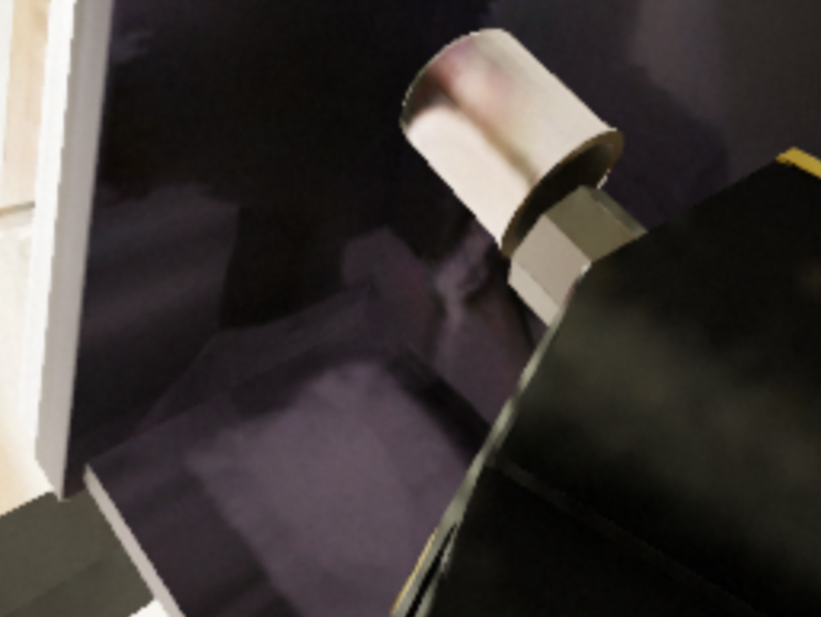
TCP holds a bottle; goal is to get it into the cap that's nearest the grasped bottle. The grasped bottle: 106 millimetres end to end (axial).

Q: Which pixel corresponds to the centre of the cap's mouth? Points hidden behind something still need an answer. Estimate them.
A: [565, 194]

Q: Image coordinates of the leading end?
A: [555, 234]

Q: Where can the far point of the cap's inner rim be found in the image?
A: [577, 208]

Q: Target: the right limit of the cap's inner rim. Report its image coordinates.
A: [612, 145]

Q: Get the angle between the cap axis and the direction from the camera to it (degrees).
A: 73 degrees

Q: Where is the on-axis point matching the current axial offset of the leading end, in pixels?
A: [582, 211]

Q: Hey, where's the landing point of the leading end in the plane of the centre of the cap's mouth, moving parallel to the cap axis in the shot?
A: [538, 215]

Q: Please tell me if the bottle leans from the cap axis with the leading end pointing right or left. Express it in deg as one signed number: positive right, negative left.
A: -2

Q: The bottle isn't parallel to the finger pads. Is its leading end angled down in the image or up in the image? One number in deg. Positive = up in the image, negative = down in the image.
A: 0

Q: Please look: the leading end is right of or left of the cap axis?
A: left

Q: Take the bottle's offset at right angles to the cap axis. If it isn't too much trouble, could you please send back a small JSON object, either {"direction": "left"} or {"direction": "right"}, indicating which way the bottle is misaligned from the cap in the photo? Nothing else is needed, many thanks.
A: {"direction": "left"}
